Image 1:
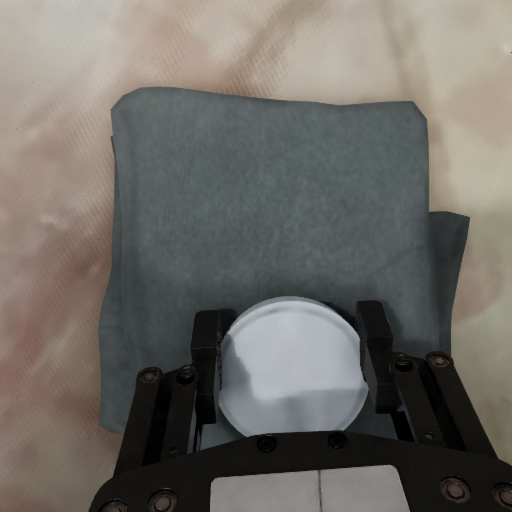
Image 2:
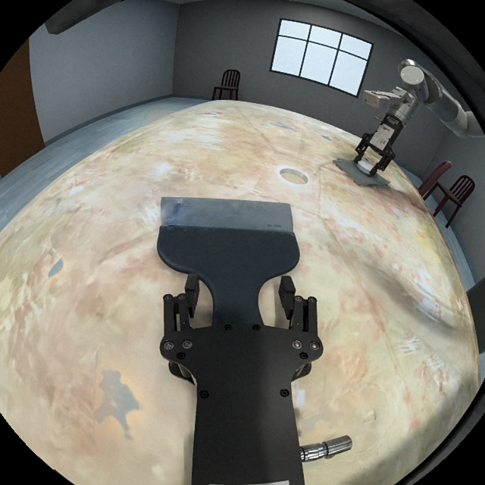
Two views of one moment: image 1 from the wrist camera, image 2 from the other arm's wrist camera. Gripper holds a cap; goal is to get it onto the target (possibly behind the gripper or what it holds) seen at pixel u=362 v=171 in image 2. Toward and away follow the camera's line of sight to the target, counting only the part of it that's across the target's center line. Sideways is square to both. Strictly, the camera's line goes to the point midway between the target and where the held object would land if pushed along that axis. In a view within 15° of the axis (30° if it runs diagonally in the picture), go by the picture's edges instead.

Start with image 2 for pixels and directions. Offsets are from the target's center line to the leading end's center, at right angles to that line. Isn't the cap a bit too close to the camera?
No
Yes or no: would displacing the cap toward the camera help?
Yes
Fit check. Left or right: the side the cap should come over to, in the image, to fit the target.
Left
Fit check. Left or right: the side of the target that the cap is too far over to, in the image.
Right
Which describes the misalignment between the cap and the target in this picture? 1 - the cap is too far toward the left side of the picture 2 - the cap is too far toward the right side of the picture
2
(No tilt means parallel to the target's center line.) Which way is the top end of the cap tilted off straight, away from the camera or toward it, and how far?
Toward the camera, 3 degrees
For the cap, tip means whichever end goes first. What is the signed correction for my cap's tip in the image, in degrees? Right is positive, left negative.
-2°
